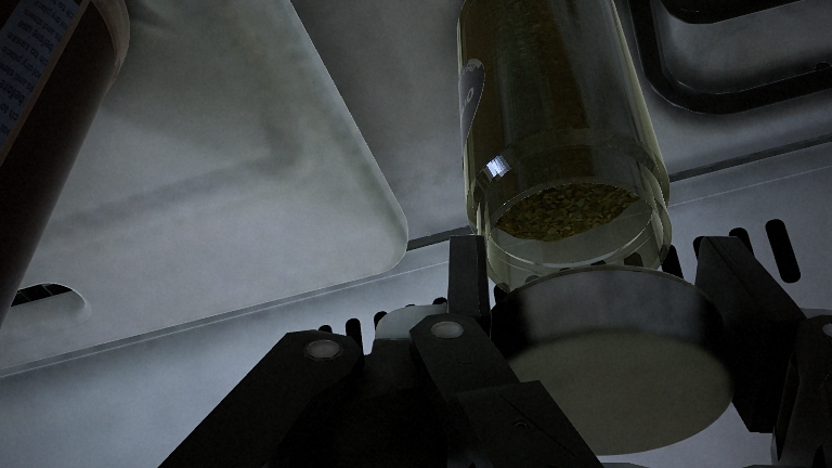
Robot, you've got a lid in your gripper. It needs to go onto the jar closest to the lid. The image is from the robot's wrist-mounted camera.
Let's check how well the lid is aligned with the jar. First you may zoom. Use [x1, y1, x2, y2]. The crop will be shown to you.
[402, 38, 832, 468]
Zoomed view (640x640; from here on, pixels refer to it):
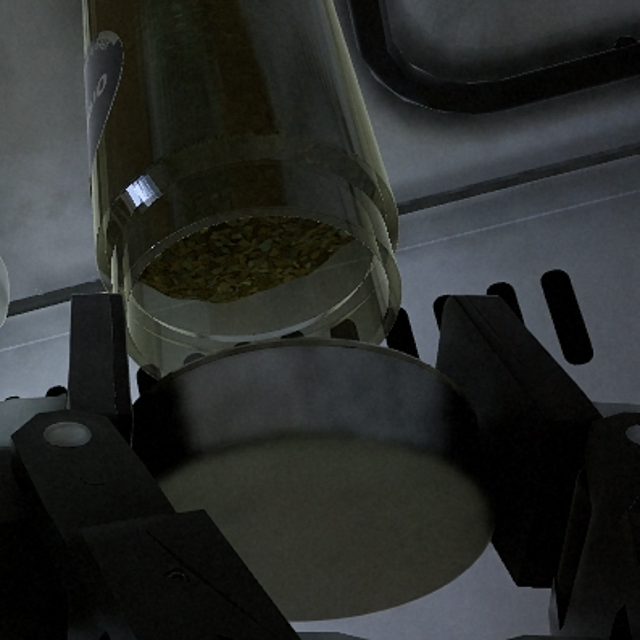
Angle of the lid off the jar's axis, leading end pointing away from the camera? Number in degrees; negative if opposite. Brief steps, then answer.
Leading end at (292, 447)
10 mm back along its center line: (300, 514)
If it were straight, that would be at (304, 512)
The difference has a component of 1.3 px away from the camera
At about 4.46 px/mm, that's 1.3 / 4.46 = 0.3 mm
Its back end leans asin(0.3 / 10) = 2° that way, so its leading end points toward the camera
Answer: -2
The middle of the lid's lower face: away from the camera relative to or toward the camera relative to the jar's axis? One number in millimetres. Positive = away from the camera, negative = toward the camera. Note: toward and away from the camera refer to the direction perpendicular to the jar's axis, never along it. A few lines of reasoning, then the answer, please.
Leading end at (292, 447), jar at (256, 312)
Gap along the axis ≈ 22.6 mm
Pushed straight on, it lands at (269, 318)
Its miss has a component of 7.9 px away from the camera
Scale that way ≈ 4.71 px/mm
Offset = 7.9 / 4.71 = 1.7 mm
Answer: +1.7
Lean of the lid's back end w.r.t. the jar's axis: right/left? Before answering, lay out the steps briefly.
Leading end at (292, 447)
10 mm back along its center line: (300, 514)
If it were straight, that would be at (304, 512)
The difference has a component of 4.0 px left
At about 8.24 px/mm, that's 4.0 / 8.24 = 0.5 mm
Its back end leans asin(0.5 / 10) = 3° that way, so its leading end points right
Answer: left
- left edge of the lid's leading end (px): (118, 464)
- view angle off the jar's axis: 48°
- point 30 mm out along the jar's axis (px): (285, 489)
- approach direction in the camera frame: [0.01, -0.72, 0.69]
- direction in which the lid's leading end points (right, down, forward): [0.05, -0.75, 0.66]
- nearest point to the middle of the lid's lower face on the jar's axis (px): (277, 441)
